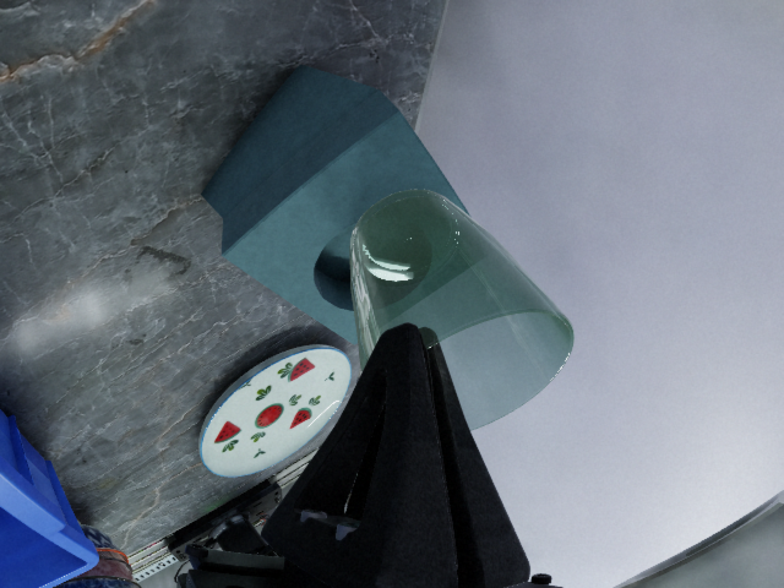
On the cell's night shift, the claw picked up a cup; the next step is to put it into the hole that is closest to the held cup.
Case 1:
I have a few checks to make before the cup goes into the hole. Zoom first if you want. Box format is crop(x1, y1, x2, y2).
crop(190, 10, 600, 420)
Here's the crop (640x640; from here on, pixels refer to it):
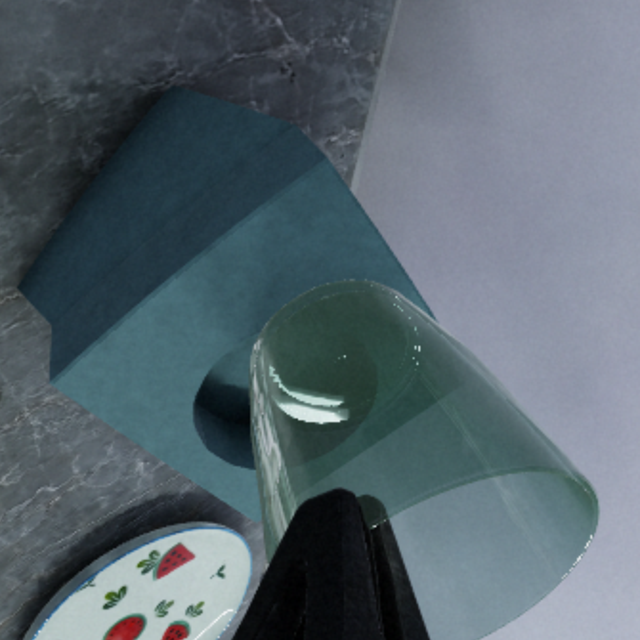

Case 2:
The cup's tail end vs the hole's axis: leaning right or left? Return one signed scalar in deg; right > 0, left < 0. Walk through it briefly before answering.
Leading end at [337, 355]
50 mm back along its center line: [390, 463]
If it were straight, that would be at [393, 462]
The difference has a component of 3.2 px left
At about 3.59 px/mm, that's 3.2 / 3.59 = 0.9 mm
Its tail end leans asin(0.9 / 50) = 1° that way, so its leading end points right
Answer: -1

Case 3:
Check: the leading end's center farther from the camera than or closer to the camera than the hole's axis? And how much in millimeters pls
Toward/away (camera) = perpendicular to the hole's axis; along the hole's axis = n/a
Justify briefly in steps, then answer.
Leading end at [337, 355], hole at [288, 403]
Gap along the axis ≈ 10.8 mm
Pushed straight in, it lands at [327, 336]
Its miss has a component of 44.1 px closer to the camera
Scale that way ≈ 2.08 px/mm
Offset = 44.1 / 2.08 = 21.2 mm
Answer: 21.2 mm closer

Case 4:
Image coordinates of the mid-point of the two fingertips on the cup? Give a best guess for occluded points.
[338, 507]

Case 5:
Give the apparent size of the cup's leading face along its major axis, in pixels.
179

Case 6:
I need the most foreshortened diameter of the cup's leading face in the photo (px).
134

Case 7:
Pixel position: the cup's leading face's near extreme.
[309, 287]

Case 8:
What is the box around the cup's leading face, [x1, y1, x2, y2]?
[248, 277, 420, 421]

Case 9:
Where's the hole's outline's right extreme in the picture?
[376, 363]

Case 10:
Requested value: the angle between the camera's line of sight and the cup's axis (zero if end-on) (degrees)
41

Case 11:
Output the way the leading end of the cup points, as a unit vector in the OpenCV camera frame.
[-0.27, -0.69, 0.67]
